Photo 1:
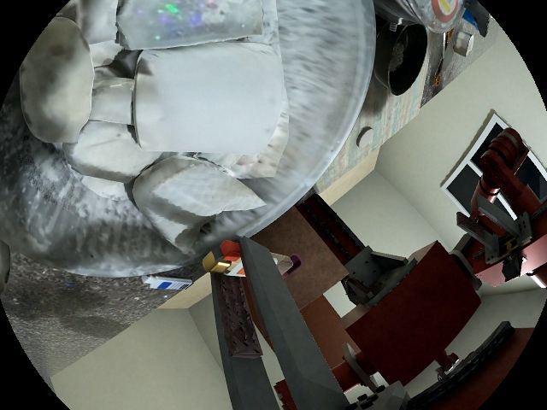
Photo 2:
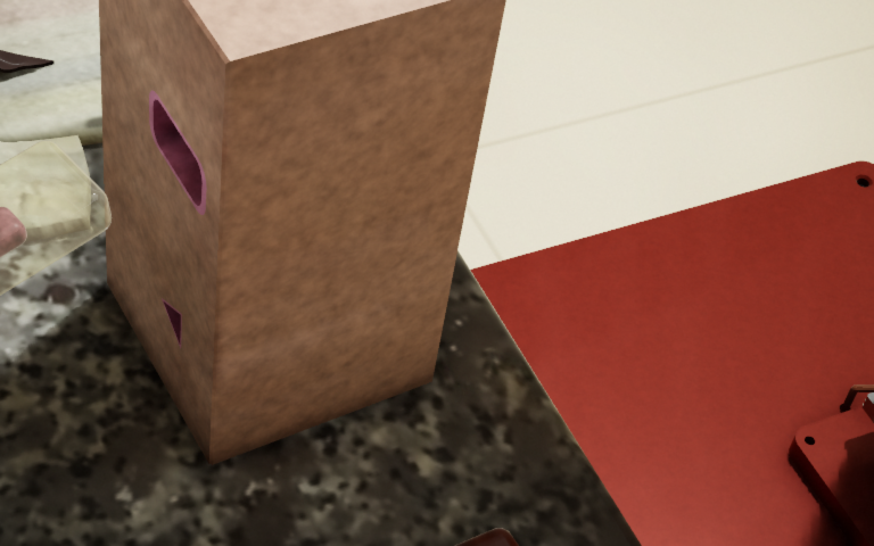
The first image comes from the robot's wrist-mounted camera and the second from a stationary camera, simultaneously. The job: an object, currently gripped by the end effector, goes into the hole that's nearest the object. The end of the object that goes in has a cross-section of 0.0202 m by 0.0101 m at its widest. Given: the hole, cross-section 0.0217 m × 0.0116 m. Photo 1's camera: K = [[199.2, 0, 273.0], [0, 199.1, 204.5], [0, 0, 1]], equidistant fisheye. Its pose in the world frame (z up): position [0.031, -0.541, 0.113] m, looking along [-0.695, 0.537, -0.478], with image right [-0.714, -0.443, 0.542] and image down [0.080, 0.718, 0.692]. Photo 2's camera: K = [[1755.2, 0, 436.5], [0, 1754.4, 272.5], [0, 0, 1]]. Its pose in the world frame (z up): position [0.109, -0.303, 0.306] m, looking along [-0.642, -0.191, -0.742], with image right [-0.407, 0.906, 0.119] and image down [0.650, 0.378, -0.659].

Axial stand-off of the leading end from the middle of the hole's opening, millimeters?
18.6 mm
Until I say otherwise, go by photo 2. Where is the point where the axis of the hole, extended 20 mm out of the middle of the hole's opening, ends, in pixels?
(74, 183)
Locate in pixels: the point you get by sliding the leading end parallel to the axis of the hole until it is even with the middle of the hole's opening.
(180, 150)
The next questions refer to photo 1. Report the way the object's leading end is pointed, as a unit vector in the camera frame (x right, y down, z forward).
[0.54, 0.32, 0.78]
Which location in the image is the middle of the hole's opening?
(289, 265)
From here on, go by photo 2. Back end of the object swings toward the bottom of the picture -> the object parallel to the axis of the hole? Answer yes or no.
No
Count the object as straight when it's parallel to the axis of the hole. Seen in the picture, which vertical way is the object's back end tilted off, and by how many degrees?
Down, 14°
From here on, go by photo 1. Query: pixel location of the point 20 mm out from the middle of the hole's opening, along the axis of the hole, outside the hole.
(282, 264)
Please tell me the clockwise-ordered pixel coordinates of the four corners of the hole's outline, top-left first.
(276, 267), (295, 253), (302, 263), (283, 278)
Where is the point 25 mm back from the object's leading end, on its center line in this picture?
(265, 265)
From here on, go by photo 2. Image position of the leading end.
(84, 178)
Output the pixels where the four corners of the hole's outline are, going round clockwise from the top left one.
(153, 91), (202, 169), (201, 213), (153, 136)
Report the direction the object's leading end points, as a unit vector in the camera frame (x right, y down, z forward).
[0.76, -0.52, 0.39]
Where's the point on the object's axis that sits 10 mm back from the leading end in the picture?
(37, 207)
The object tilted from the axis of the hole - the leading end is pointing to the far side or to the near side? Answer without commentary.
Far side
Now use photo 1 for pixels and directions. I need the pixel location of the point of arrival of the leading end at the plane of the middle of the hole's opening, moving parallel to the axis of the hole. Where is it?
(289, 268)
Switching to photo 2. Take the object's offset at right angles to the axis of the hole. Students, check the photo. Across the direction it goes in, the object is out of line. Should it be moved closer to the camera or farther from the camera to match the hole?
Farther
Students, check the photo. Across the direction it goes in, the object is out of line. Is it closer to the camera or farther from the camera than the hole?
Closer
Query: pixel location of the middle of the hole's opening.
(177, 152)
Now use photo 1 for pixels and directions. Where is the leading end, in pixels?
(283, 267)
